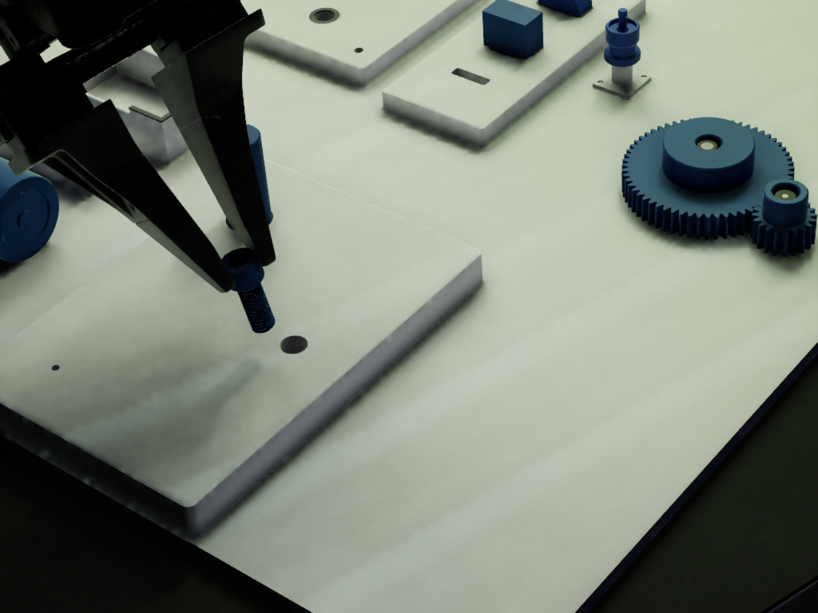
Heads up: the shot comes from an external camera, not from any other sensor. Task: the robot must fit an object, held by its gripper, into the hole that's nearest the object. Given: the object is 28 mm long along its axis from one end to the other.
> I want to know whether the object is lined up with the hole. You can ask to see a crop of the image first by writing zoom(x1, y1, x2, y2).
zoom(210, 250, 350, 390)
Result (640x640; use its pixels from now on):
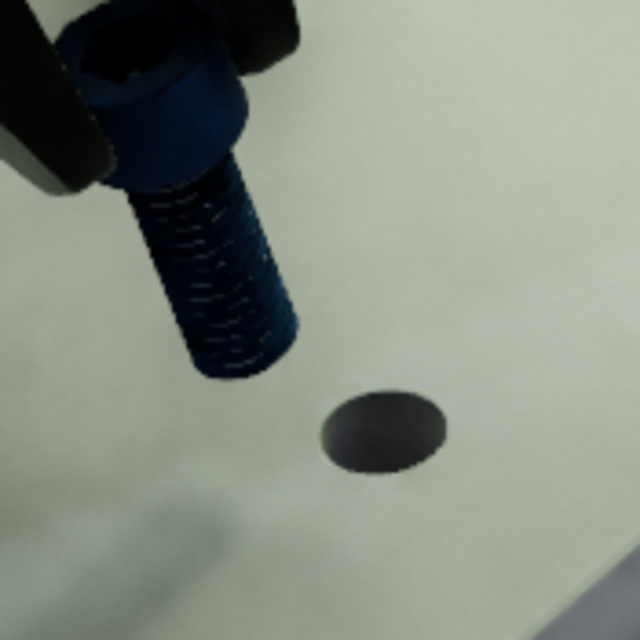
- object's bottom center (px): (246, 344)
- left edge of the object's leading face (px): (191, 360)
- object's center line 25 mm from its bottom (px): (143, 83)
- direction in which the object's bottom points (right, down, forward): [0.24, 0.74, 0.63]
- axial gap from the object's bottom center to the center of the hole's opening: 9.6 mm
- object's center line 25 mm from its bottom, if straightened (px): (206, 72)
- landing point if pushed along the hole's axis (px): (261, 446)

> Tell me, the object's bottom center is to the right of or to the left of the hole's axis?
left
